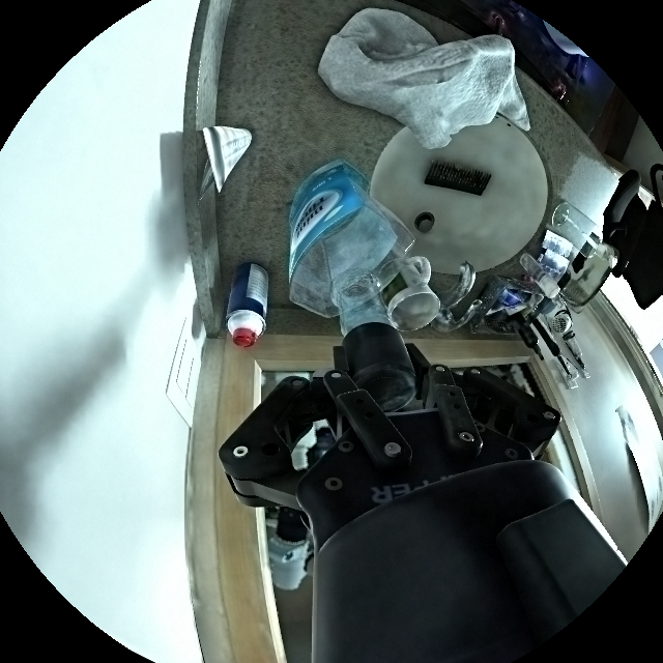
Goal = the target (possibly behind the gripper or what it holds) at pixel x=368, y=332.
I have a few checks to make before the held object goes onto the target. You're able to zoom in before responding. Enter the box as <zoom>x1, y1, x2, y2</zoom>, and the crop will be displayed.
<zoom>300, 290, 450, 440</zoom>
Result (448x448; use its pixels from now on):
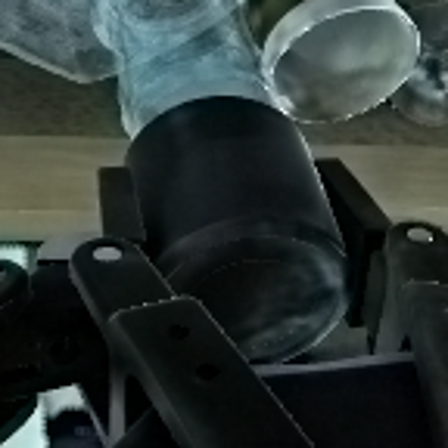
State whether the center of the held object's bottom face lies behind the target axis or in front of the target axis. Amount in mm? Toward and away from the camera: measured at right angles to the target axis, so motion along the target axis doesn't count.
behind, 3.1 mm
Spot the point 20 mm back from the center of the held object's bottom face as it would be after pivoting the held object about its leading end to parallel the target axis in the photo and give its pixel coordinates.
(236, 248)
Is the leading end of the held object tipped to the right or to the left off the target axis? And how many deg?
0°
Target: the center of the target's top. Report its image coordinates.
(205, 126)
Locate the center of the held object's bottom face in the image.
(215, 173)
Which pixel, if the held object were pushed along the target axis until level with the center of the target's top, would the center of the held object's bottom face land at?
(205, 134)
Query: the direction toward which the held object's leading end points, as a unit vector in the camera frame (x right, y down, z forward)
[-0.03, -0.54, 0.84]
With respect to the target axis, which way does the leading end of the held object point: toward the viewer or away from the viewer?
away
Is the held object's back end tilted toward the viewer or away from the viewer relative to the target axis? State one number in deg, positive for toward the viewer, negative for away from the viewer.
19
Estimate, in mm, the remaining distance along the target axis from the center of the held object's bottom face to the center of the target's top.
11.2 mm
